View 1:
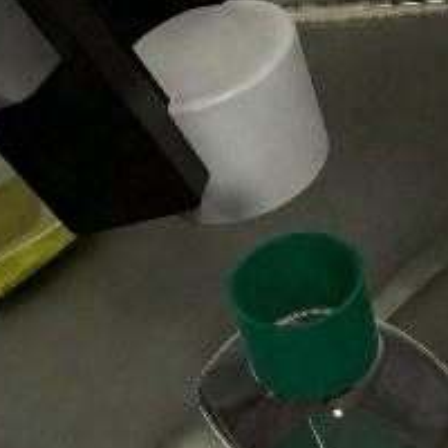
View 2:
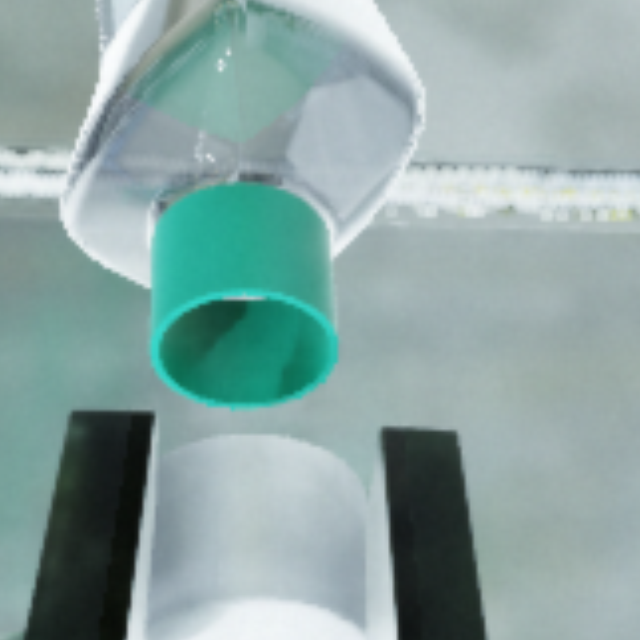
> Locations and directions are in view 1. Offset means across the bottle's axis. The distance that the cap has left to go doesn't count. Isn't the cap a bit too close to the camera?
No
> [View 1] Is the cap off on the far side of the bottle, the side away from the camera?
Yes
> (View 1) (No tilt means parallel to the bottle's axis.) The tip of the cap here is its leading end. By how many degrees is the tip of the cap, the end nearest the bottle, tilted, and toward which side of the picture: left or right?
3° to the right
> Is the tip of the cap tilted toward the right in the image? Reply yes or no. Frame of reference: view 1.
yes
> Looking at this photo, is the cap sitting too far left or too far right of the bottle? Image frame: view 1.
It's sitting too far left.
